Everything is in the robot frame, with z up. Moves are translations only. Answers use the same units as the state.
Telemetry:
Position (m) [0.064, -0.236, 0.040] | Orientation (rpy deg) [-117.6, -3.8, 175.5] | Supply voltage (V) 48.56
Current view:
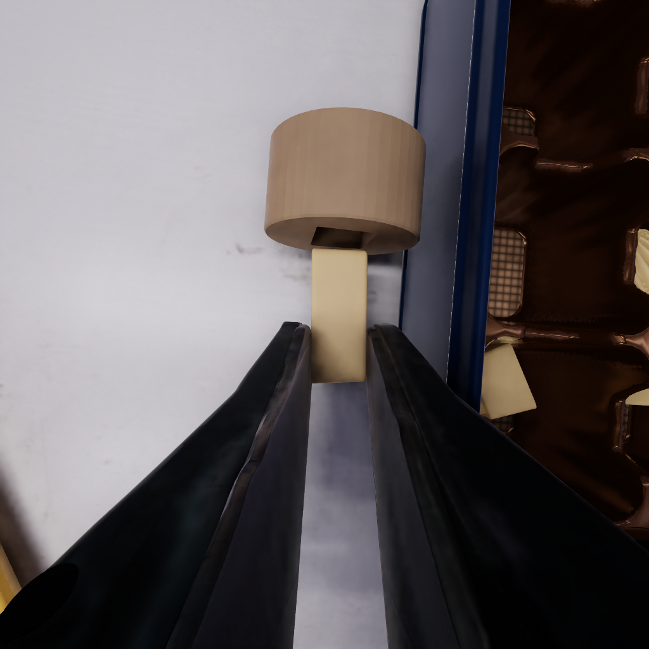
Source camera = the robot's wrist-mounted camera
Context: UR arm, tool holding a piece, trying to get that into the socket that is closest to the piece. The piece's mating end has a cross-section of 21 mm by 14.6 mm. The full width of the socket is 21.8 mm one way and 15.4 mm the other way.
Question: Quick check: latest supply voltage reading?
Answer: 48.56 V

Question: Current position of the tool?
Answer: [0.064, -0.236, 0.040]
